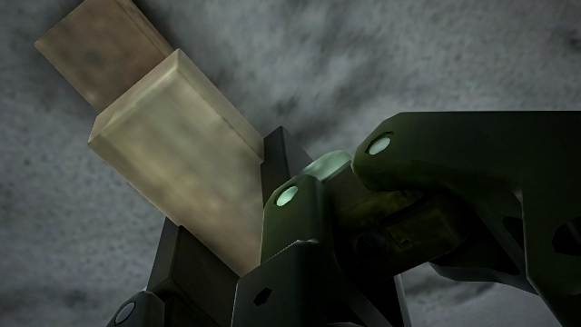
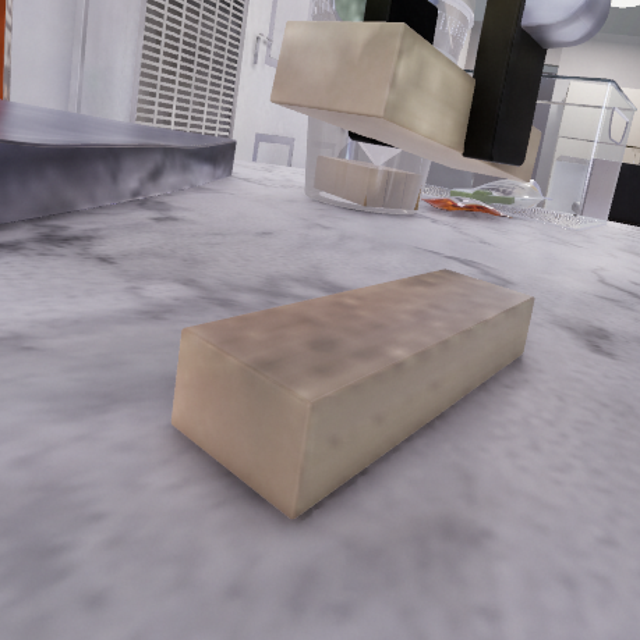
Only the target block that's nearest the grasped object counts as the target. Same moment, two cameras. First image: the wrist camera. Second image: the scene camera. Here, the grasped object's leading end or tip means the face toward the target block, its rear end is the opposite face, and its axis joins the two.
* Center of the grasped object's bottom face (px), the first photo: x=245, y=190
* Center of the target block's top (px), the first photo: x=163, y=121
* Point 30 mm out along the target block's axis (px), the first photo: x=149, y=163
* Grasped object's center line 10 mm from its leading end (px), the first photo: x=248, y=212
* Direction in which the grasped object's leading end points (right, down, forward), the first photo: [-0.13, -0.47, 0.87]
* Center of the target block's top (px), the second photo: x=405, y=307
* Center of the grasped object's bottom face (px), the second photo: x=428, y=151
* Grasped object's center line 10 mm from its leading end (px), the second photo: x=438, y=108
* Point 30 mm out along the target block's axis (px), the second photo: x=433, y=149
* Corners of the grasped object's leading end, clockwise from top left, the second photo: x=267, y=101, x=382, y=117, x=530, y=183, x=451, y=168
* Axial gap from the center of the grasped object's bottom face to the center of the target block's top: 30 mm
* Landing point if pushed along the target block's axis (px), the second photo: x=407, y=275
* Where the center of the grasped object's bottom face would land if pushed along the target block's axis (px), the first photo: x=244, y=146
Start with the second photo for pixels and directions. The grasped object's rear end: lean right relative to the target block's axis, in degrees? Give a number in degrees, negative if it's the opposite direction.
3
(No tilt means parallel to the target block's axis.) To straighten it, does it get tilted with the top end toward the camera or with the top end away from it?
Top toward
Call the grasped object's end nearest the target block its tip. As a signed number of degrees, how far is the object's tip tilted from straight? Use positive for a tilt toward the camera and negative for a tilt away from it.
+5°
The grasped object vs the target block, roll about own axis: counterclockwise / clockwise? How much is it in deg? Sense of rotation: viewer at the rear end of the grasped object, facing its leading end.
Counterclockwise, 1°
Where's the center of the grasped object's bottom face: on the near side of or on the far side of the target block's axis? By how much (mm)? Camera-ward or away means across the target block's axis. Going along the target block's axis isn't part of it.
Far side, 24 mm
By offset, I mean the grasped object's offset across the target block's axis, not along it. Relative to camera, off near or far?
Far
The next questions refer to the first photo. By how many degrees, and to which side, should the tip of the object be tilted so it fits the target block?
4° to the right
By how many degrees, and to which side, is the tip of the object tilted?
4° to the left
